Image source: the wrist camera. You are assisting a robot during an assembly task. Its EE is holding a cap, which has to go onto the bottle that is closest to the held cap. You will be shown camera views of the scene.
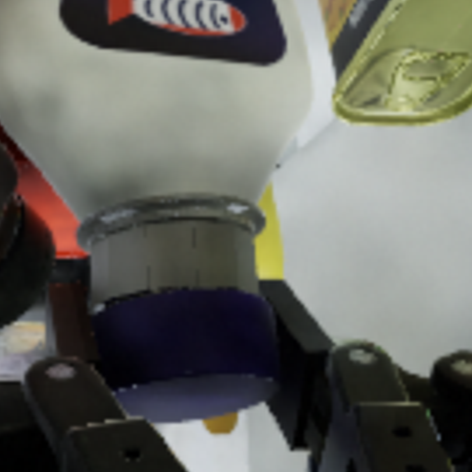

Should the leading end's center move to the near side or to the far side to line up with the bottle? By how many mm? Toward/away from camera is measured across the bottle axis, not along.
Hard to tell from this view: probably between 8.0 mm to the near side and 5.0 mm to the far side. I'd look again from closer, or from another side.

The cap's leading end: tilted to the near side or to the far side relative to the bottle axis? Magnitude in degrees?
far side, 7.5°

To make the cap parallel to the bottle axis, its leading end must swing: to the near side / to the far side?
near side

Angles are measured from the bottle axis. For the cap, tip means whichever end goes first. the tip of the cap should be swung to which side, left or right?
right

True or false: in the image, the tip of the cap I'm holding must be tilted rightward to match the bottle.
True
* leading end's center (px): [175, 323]
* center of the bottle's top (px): [176, 308]
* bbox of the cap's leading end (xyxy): [78, 285, 272, 354]
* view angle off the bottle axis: 77.0°
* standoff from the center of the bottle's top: 3.1 mm
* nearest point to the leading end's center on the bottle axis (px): [177, 323]
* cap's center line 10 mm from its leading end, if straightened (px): [178, 371]
